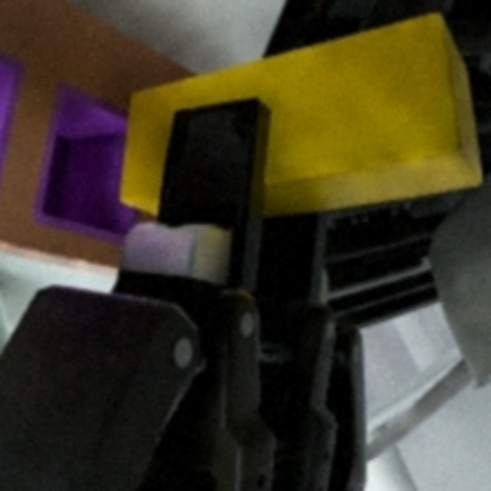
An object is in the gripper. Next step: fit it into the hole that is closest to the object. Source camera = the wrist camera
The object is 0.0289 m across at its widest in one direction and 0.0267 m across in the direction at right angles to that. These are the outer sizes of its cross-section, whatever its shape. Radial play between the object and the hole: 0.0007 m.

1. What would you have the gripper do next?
Swing the object's rear end 2 degrees toward the bottom of the picture and 7 degrees toward the viewer, pivoting on its leading end. Shift the object 14 mm toward the viewer. Then push it straight in.
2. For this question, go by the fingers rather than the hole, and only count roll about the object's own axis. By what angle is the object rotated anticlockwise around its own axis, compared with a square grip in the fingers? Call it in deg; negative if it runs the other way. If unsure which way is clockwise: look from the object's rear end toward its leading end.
1
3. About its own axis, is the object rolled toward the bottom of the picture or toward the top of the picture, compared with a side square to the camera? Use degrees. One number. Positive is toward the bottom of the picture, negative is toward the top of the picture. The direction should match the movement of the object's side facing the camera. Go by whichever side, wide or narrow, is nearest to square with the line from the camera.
-23
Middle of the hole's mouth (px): [97, 167]
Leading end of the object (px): [157, 161]
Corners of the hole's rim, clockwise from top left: [64, 92], [144, 128], [129, 236], [41, 213]
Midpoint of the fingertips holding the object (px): [255, 132]
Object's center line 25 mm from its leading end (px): [239, 147]
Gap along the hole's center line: 8 mm
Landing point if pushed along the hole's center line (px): [138, 163]
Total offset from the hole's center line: 14 mm
